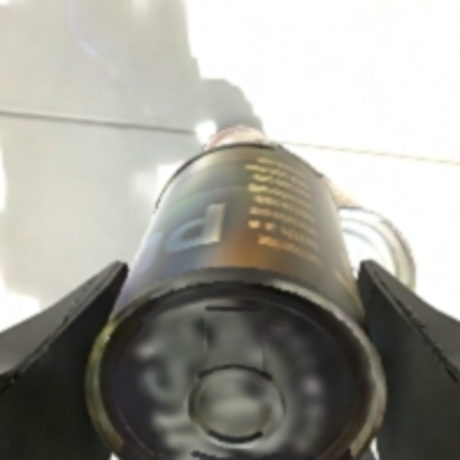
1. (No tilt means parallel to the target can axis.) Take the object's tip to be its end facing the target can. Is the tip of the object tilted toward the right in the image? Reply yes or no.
yes
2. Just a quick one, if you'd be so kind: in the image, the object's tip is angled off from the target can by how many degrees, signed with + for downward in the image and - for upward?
-8°
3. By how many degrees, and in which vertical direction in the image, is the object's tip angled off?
8° up
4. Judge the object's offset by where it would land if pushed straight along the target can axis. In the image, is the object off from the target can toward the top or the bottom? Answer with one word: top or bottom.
top
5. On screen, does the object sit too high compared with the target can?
Yes
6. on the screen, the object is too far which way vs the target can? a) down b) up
b
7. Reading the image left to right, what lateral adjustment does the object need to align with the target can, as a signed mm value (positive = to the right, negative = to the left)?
+29.4 mm
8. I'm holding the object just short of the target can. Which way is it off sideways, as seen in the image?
Left.
